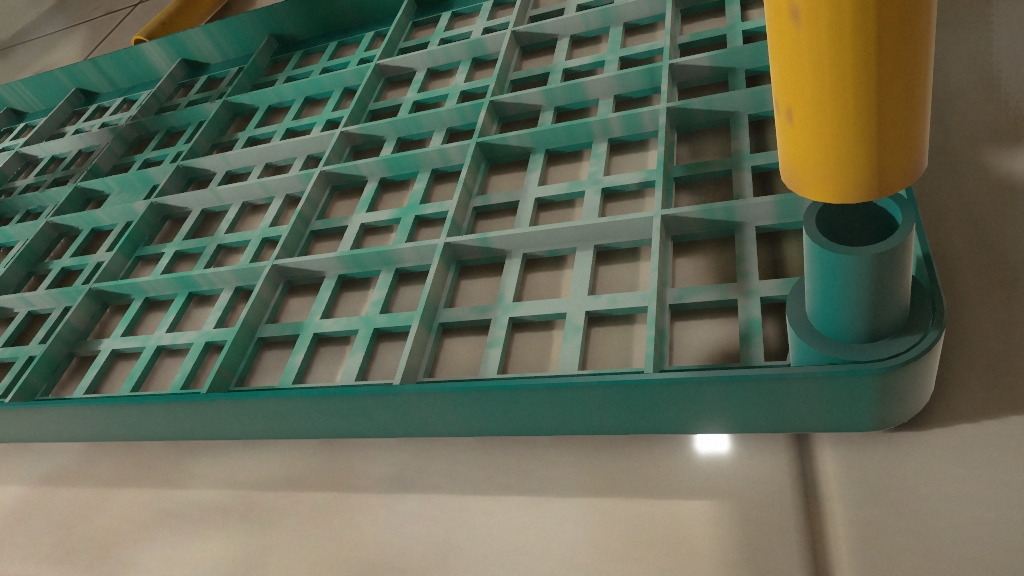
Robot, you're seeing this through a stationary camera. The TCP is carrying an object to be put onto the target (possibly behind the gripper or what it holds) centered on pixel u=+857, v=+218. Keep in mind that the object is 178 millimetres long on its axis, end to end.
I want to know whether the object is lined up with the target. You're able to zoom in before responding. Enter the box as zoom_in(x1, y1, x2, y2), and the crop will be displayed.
zoom_in(600, 0, 990, 390)
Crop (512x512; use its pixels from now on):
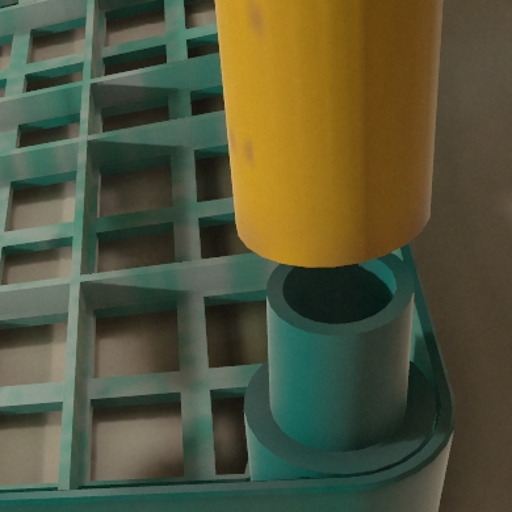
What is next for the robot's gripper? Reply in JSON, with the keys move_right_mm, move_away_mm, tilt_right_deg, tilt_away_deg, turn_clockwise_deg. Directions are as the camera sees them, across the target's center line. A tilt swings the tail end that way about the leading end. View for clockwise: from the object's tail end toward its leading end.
{"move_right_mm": 1.0, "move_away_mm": -2.1, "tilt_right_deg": 1, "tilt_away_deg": -7, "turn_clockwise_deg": 0}
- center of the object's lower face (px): (329, 214)
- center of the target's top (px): (338, 286)
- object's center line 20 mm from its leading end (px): (326, 44)
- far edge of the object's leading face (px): (330, 167)
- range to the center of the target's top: 12.0 cm
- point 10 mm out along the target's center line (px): (339, 221)
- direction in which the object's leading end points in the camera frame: [0.31, 0.73, 0.61]
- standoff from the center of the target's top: 9 mm
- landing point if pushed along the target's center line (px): (329, 274)
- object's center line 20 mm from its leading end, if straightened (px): (330, 57)
